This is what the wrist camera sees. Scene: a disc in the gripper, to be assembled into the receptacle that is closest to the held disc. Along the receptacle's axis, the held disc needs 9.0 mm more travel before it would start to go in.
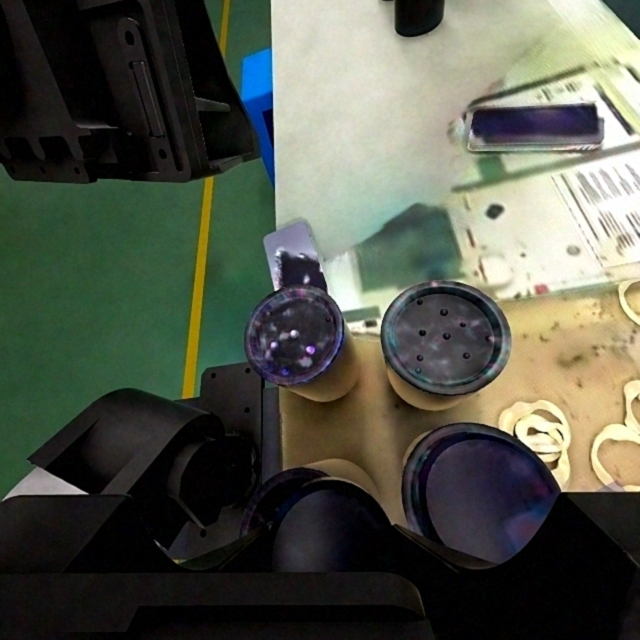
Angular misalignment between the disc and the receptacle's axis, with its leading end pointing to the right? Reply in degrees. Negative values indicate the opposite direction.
-14.2

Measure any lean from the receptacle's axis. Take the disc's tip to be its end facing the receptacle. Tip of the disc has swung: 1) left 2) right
1

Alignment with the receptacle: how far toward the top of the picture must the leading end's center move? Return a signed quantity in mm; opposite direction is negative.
-4

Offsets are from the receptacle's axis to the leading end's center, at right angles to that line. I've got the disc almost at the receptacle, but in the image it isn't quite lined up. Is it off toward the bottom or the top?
top

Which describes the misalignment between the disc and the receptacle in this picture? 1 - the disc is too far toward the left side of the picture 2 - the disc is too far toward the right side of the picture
2

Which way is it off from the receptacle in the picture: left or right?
Right
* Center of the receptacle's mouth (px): (300, 545)
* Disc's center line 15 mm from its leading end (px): (332, 556)
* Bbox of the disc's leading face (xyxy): [270, 476, 392, 626]
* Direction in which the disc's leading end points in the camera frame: [0.00, 0.40, 0.92]
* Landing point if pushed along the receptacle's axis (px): (334, 539)
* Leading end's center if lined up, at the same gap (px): (294, 551)
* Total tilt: 14.2°
